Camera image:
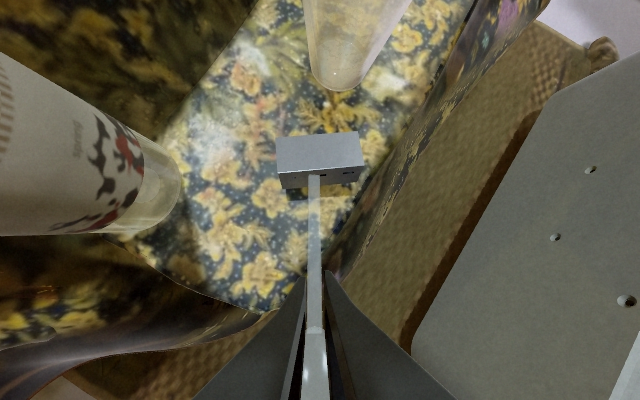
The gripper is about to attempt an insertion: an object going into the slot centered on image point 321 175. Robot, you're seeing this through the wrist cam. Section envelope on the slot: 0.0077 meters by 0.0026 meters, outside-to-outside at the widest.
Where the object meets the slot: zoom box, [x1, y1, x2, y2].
[260, 150, 360, 250]
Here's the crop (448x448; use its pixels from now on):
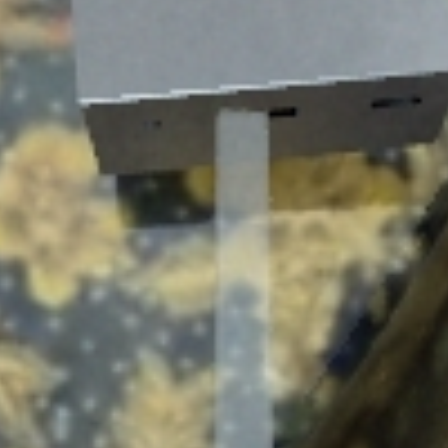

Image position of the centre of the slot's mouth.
(274, 113)

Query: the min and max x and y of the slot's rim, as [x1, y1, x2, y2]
[248, 107, 300, 119]

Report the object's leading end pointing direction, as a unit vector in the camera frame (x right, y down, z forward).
[-0.02, -0.88, 0.48]

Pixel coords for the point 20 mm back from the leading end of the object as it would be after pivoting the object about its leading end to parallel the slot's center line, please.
(259, 249)

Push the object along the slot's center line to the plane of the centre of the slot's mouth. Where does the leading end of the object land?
(240, 94)

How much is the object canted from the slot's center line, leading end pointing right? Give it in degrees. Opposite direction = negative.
5

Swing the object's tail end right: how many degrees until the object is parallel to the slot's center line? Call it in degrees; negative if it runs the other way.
5

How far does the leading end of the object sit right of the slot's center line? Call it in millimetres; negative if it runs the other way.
-4.5

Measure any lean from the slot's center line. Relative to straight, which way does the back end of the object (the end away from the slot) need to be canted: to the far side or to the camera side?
Far side

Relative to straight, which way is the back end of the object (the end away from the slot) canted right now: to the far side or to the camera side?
Camera side

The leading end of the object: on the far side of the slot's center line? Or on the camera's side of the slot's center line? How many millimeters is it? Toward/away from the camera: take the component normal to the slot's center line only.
7.7 mm to the camera's side

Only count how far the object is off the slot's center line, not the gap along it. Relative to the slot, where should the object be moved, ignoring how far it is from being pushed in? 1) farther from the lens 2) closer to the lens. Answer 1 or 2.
1

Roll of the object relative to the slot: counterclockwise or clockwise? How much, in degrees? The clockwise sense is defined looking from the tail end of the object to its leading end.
Can't tell exactly from this view: probably between 19° clockwise and 23° counterclockwise. A closer look or another angle would help.
